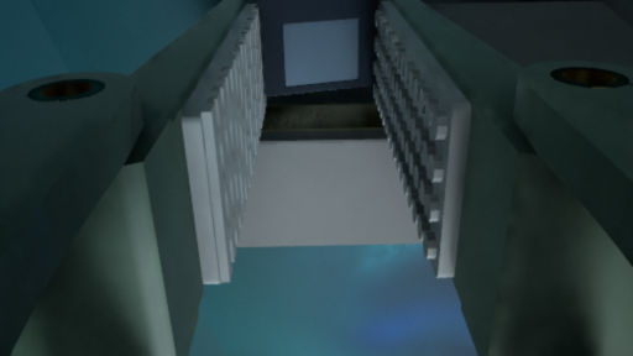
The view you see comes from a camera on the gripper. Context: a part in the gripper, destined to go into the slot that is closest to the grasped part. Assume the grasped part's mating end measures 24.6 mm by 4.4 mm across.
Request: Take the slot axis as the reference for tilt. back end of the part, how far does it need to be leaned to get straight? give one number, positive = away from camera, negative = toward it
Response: -11.4°
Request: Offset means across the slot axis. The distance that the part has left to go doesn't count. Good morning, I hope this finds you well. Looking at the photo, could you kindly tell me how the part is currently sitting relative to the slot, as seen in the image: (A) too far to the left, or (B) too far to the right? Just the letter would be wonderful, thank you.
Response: A
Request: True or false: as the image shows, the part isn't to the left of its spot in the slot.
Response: False
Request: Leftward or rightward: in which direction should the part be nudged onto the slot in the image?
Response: Rightward
